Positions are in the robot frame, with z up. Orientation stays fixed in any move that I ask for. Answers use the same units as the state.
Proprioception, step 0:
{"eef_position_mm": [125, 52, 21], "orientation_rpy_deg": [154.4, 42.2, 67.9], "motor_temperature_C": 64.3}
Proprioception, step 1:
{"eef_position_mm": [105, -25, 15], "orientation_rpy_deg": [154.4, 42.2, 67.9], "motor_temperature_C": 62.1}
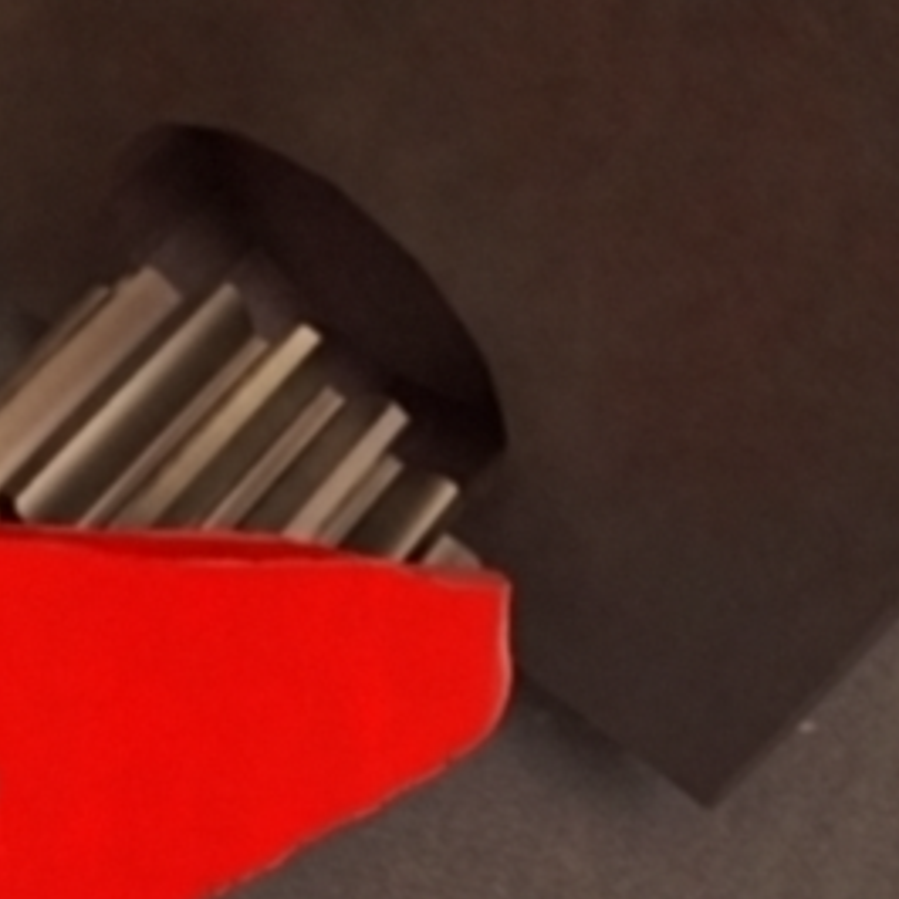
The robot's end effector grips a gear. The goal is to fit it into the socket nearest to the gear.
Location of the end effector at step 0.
[125, 52, 21]
